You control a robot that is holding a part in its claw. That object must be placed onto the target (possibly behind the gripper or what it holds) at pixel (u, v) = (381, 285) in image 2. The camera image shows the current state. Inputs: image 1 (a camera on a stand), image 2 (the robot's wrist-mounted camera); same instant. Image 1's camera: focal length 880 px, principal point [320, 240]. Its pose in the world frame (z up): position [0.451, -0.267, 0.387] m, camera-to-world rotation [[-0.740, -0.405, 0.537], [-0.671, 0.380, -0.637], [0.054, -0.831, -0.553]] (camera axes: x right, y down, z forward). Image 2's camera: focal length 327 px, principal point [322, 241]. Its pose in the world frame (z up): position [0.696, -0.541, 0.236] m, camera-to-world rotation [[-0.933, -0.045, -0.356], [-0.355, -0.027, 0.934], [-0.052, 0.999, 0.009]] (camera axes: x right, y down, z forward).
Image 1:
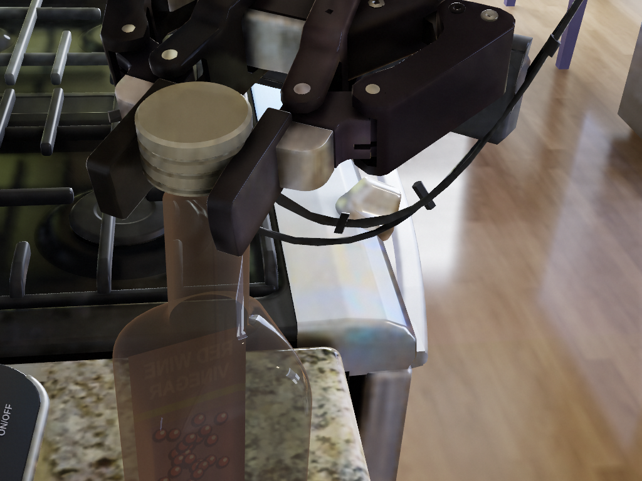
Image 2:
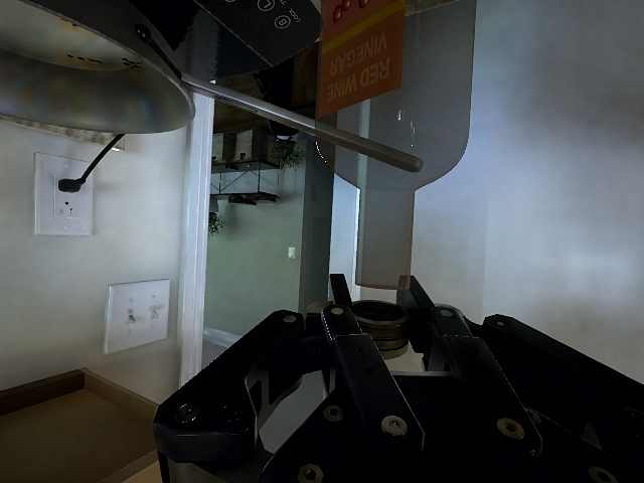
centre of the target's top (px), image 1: [206, 198]
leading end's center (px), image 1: [198, 162]
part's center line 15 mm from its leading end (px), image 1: [193, 116]
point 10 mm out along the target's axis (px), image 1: [206, 167]
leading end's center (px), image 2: [377, 310]
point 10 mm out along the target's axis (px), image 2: [380, 306]
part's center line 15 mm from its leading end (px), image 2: [374, 340]
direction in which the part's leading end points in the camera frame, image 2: [0.04, -0.99, -0.16]
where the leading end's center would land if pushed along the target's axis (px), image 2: [378, 284]
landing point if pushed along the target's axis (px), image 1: [199, 200]
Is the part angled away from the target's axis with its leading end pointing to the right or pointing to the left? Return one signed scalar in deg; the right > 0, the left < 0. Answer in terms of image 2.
1
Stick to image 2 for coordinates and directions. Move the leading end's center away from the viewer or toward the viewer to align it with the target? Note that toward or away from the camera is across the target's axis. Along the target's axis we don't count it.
toward
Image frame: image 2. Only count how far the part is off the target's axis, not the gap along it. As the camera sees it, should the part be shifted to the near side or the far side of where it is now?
the near side
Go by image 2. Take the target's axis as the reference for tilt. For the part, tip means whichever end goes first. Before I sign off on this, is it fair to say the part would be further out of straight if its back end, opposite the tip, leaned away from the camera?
Yes
